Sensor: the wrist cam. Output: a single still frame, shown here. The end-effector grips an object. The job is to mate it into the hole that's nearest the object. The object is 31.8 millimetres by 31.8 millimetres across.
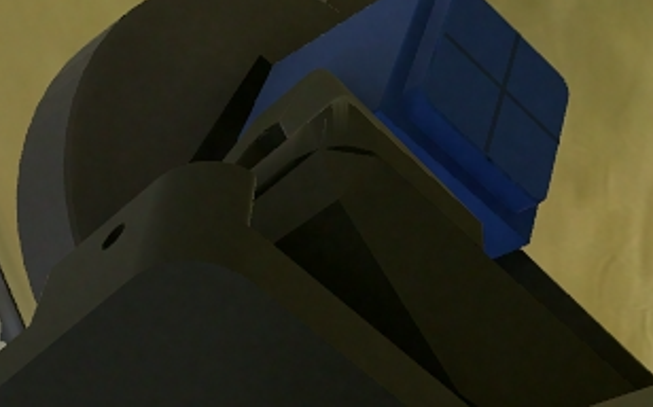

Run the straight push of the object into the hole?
Not yet. Tilt the object's tail end 5.5 deg toward the camera, pivoting on its leading end. Roll it 4.0 deg clockwise, as seen from its tail end. Then slide it straight in.

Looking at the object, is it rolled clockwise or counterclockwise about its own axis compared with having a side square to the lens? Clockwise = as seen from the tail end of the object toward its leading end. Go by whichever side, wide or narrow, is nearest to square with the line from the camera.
counterclockwise

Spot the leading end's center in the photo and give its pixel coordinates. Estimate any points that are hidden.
(311, 189)

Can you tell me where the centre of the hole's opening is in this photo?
(293, 197)

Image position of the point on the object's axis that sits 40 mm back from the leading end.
(487, 98)

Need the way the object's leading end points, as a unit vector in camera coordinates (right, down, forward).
[-0.72, 0.39, 0.58]

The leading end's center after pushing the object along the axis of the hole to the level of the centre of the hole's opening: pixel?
(292, 199)

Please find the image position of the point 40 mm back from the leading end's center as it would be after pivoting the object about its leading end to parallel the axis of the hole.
(473, 107)

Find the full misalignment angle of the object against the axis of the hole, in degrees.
5.5 deg
